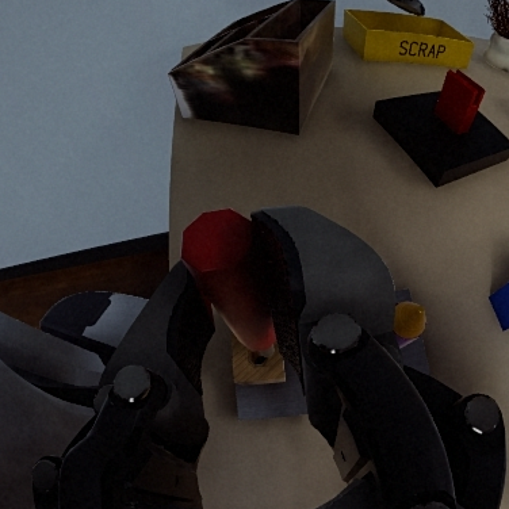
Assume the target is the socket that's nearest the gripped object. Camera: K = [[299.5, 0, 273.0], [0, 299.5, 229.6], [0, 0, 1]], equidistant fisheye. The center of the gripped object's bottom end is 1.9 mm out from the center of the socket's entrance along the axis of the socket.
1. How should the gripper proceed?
Swing the gripped object's top 3 deg down in the image, pivoting on its lower end. Shift the gripped object 6.3 mm left and 3.1 mm down in the image. Then slide it straight in.
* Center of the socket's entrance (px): [256, 356]
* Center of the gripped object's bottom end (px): [267, 350]
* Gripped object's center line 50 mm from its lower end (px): [255, 326]
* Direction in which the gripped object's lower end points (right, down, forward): [0.08, 0.58, 0.81]
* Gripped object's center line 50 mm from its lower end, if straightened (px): [258, 331]
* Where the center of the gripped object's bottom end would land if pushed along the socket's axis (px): [267, 351]
